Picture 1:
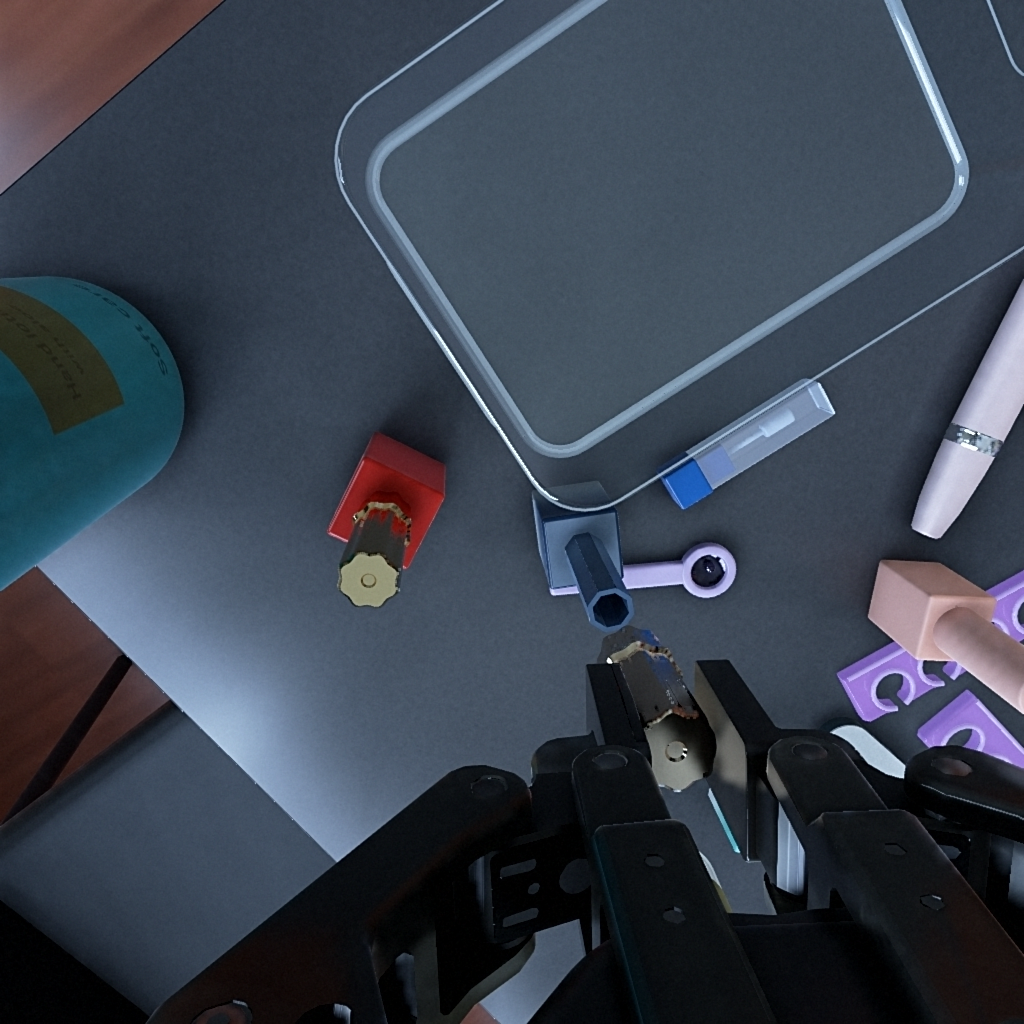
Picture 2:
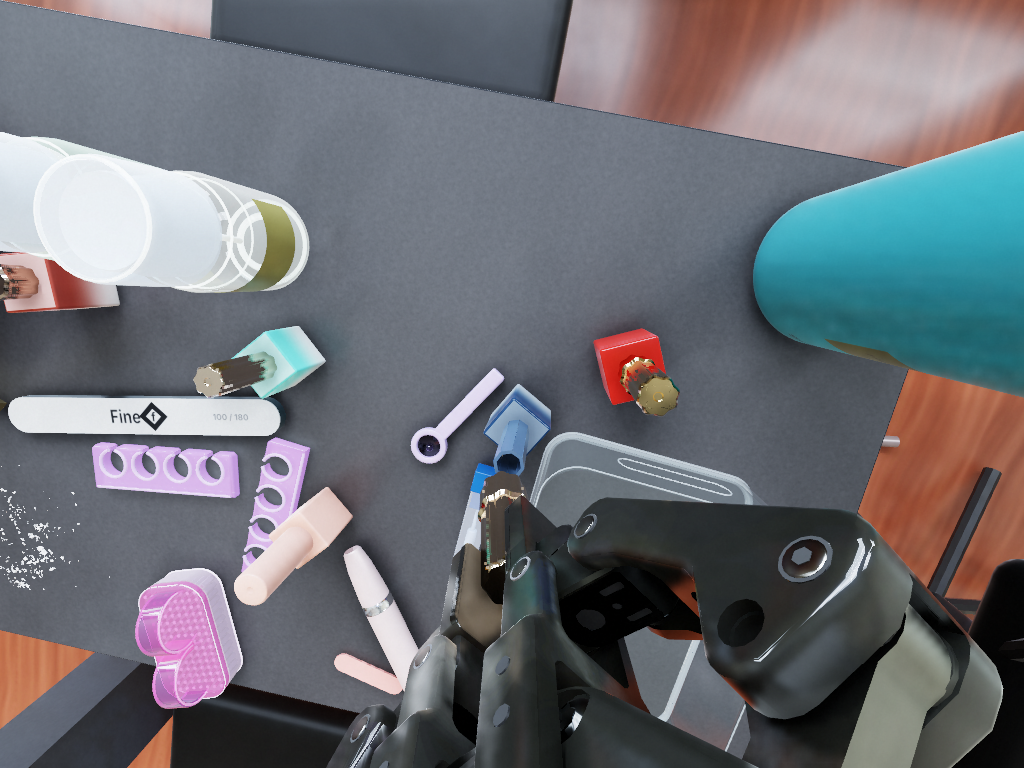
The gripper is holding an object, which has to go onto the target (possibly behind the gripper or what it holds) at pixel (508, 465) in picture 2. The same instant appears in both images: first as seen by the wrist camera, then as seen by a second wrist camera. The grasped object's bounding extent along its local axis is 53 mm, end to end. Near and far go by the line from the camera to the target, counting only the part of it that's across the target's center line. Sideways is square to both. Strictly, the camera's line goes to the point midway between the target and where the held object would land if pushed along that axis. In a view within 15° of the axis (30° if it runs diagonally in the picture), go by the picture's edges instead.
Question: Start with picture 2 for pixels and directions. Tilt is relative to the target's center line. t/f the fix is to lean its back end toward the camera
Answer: true

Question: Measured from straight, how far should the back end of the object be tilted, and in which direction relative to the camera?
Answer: 2°, toward the camera

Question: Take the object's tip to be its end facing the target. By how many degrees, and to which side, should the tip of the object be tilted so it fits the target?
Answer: 9° to the right
